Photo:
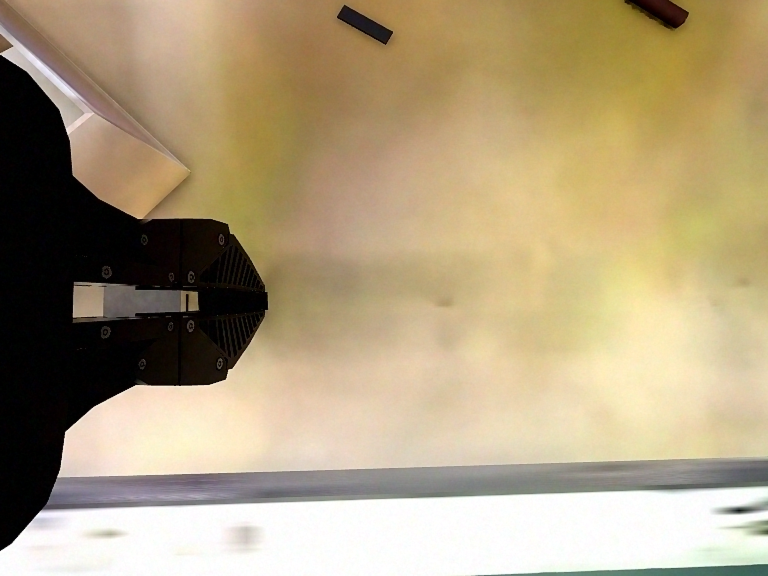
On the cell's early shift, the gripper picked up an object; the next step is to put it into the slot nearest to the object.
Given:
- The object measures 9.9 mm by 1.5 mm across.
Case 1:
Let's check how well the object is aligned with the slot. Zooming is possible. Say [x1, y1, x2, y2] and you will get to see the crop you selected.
[160, 240, 270, 350]
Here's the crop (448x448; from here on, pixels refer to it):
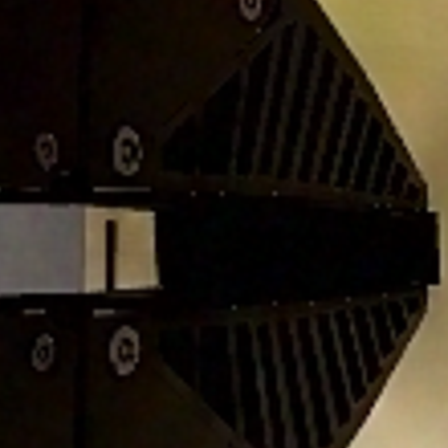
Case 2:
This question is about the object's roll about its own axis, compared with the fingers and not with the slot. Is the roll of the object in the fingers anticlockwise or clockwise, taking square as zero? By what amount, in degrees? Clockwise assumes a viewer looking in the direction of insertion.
anticlockwise, 9 degrees
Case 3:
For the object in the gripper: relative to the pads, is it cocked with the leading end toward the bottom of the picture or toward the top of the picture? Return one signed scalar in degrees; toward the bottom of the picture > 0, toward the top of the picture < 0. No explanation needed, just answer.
0
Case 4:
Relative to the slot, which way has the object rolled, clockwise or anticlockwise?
anticlockwise
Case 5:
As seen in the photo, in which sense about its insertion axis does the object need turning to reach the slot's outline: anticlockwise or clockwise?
clockwise
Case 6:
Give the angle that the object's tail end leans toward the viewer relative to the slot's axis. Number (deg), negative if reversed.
1
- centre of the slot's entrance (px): (110, 268)
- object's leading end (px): (157, 248)
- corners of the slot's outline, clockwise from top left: (106, 227), (115, 227), (114, 309), (105, 309)
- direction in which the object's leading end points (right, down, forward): [-1.00, 0.00, -0.01]
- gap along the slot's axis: 5.0 mm
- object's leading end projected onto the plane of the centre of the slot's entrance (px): (119, 249)
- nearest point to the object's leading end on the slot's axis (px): (148, 267)
